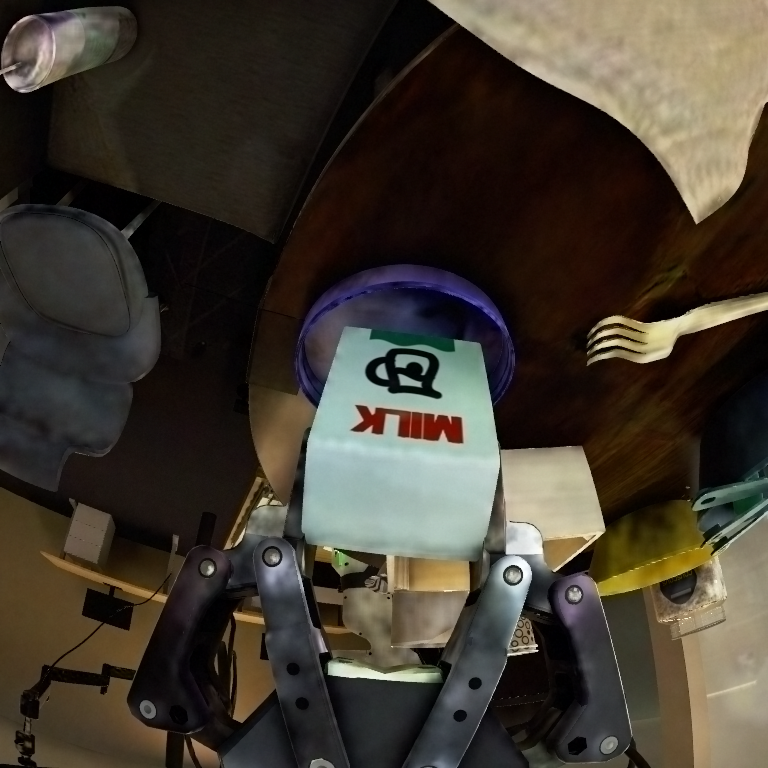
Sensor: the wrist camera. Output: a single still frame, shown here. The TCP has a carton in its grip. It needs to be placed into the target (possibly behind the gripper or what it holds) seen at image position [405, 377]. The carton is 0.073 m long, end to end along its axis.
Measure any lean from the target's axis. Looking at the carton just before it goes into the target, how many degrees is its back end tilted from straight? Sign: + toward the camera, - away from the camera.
+8°
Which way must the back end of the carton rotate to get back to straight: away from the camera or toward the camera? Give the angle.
Away from the camera, 8°
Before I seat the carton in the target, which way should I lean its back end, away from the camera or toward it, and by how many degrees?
Away from the camera, by 8 degrees.
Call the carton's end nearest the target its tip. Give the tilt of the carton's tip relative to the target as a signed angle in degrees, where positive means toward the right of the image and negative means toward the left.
+4°
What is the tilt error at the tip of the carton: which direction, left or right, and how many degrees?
Right, 4°
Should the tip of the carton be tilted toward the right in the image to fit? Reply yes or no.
no
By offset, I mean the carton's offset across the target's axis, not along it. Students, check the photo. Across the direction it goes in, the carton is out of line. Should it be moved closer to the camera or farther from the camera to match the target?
Farther
